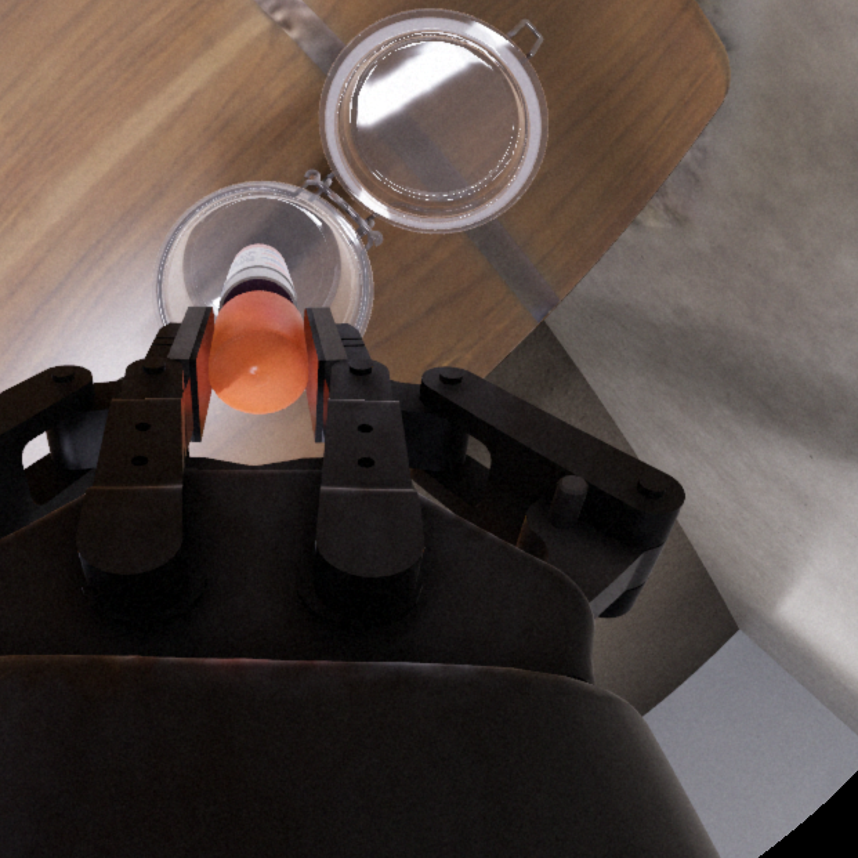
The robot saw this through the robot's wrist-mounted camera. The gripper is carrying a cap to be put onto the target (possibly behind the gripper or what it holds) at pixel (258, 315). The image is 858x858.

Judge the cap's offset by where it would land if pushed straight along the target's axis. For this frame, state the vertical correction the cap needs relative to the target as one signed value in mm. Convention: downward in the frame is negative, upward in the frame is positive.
+3.9 mm
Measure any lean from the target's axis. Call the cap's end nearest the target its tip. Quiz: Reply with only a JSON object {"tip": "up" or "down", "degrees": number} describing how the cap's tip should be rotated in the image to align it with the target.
{"tip": "down", "degrees": 13}
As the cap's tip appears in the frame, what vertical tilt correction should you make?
Tip tilted down
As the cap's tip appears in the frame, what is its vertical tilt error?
Tip tilted up
